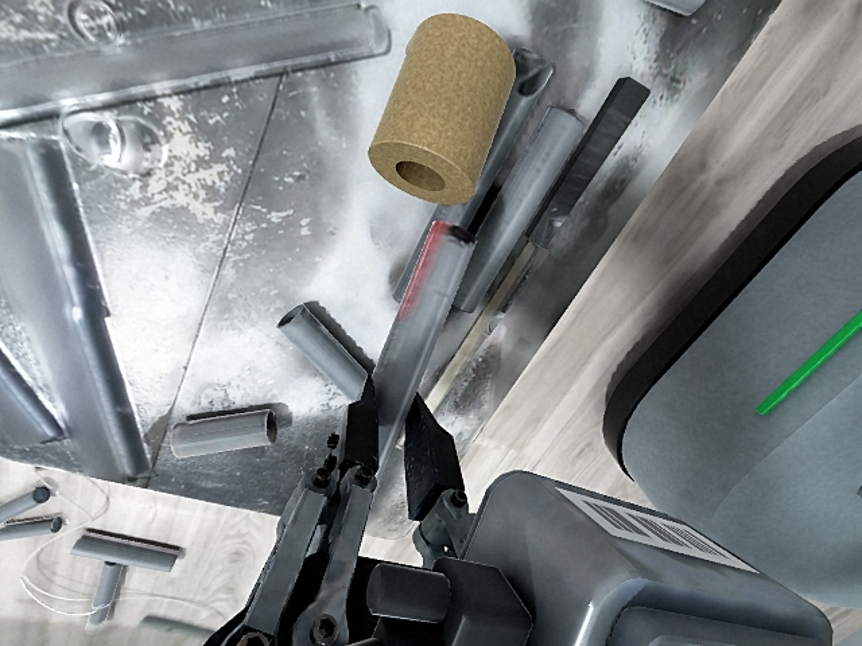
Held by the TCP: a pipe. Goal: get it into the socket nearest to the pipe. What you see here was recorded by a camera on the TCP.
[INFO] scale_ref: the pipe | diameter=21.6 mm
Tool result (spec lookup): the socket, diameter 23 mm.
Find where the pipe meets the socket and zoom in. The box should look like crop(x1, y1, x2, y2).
crop(300, 100, 640, 440)
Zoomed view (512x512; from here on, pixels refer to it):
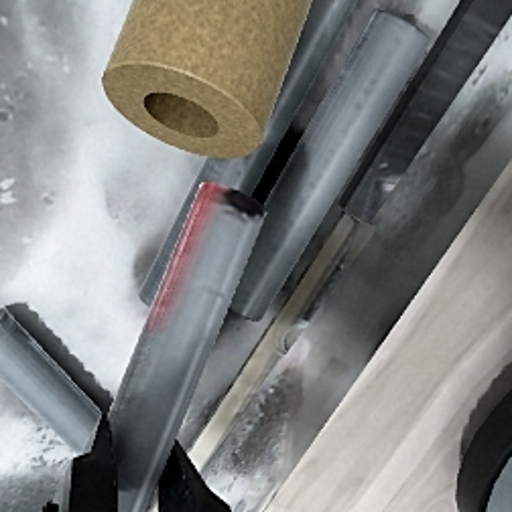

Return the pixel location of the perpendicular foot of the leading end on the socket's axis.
x=163, y=162

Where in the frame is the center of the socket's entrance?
x=181, y=116

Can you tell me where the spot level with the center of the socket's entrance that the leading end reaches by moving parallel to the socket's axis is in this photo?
x=249, y=154

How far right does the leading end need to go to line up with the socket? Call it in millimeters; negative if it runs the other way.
-22.7

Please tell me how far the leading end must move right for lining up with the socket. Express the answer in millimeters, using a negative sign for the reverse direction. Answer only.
-22.7

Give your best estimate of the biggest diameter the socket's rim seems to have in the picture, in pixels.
81 px

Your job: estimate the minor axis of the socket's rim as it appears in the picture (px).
34 px

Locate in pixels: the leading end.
x=233, y=198

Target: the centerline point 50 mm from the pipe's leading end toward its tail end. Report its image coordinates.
x=171, y=352

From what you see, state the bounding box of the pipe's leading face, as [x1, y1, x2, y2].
[200, 182, 267, 213]

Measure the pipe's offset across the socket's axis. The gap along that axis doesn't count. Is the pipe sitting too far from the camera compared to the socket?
Yes

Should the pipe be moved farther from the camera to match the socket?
No

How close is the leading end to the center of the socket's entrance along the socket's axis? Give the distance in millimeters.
14.6 mm

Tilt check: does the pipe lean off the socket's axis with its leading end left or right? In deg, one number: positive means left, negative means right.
-1

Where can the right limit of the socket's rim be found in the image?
x=218, y=131

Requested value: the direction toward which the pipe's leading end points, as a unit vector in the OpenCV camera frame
[0.37, -0.93, 0.00]

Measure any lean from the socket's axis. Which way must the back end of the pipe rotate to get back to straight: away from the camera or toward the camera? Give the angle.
Toward the camera, 5°

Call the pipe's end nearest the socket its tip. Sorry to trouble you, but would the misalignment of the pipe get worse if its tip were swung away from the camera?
No
